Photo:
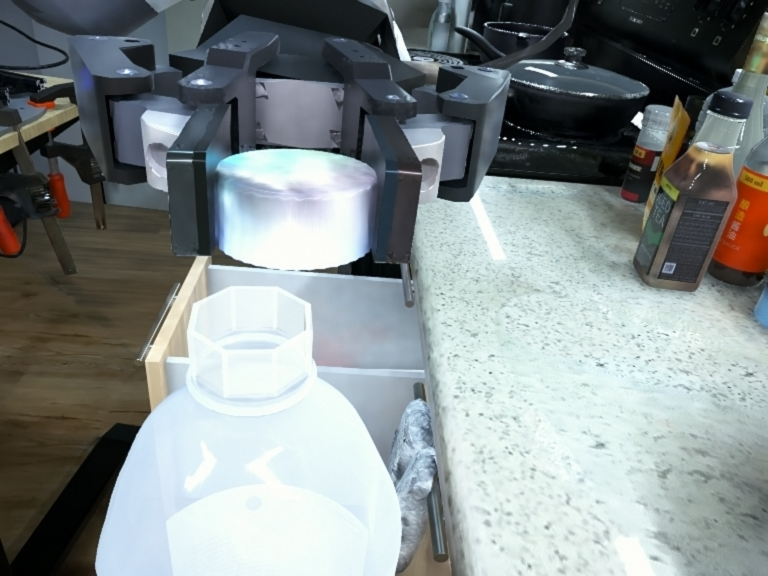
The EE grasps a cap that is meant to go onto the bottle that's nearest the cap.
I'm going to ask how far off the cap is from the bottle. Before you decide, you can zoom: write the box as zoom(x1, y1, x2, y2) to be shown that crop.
zoom(120, 80, 470, 430)
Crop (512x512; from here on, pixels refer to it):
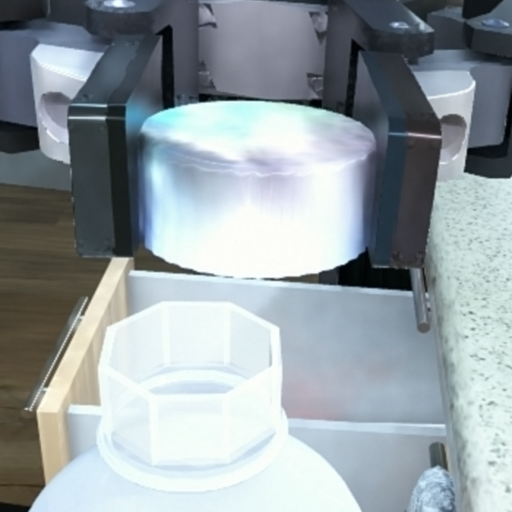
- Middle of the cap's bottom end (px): (257, 230)
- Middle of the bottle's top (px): (192, 347)
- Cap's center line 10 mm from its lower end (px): (257, 164)
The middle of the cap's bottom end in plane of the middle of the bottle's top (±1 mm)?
No
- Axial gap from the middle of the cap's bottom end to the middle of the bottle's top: 18.6 mm
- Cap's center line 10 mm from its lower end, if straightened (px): (258, 166)
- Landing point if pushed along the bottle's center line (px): (254, 336)
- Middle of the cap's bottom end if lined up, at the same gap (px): (190, 238)
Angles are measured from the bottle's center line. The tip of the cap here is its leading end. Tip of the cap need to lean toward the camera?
No
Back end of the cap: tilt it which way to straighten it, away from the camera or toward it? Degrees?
Toward the camera, 4°
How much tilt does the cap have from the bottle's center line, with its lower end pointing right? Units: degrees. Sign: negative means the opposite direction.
0
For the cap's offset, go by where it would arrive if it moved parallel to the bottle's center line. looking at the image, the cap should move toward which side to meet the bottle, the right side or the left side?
the left side
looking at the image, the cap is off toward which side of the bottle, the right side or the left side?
the right side
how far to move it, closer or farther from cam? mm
closer, 3.0 mm
